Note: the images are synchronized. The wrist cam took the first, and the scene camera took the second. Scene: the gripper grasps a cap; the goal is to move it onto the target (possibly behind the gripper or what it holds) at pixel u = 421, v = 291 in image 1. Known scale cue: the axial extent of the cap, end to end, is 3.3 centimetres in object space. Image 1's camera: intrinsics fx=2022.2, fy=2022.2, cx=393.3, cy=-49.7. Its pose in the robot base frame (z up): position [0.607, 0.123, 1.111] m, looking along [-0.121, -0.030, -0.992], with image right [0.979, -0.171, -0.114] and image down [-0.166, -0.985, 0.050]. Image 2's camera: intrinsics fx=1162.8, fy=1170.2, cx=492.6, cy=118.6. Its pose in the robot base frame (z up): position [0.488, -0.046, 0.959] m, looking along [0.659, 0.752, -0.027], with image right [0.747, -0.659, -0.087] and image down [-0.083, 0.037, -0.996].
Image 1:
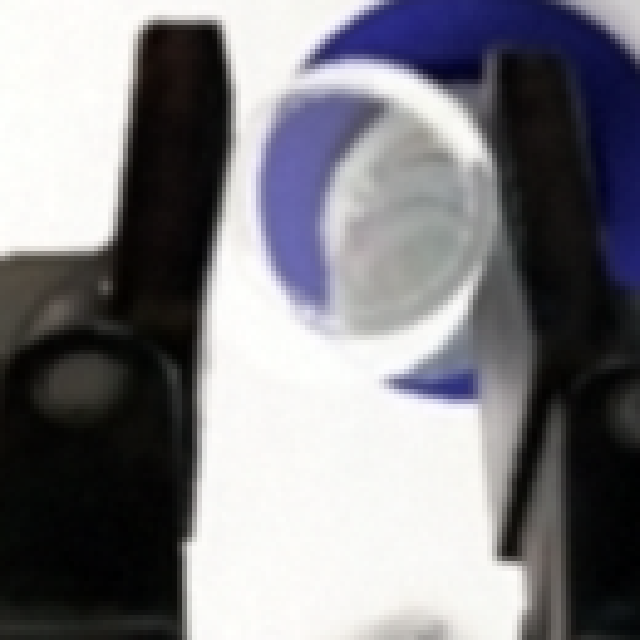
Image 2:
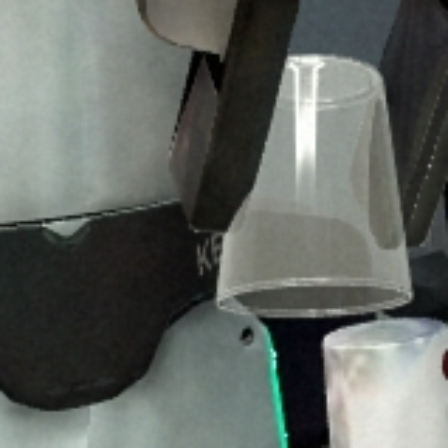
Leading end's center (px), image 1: [334, 234]
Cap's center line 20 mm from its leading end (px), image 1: [348, 213]
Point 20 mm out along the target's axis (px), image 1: [397, 344]
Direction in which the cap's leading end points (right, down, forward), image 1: [-0.09, 0.22, 0.97]
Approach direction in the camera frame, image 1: [0.11, -0.05, 0.99]
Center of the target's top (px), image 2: [385, 331]
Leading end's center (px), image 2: [315, 302]
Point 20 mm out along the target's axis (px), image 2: [372, 186]
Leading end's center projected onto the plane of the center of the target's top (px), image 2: [318, 335]
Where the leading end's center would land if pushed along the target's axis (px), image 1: [341, 224]
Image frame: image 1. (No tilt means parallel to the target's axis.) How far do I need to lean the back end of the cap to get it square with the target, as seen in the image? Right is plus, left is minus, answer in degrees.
-11°
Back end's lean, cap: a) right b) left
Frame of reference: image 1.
a
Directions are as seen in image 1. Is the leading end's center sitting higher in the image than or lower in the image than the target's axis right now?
Higher
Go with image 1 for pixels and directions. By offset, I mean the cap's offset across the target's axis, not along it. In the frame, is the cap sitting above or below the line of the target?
Above
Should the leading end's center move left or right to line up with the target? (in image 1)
Right
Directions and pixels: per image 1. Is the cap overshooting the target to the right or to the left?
left
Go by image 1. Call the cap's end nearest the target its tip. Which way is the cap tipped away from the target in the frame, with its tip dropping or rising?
dropping
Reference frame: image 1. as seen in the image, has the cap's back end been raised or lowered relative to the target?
it's been raised.
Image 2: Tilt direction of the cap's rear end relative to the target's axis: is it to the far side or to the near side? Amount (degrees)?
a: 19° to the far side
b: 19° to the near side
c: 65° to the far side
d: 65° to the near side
a
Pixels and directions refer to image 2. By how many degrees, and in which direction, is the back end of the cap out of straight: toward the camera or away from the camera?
19°, away from the camera
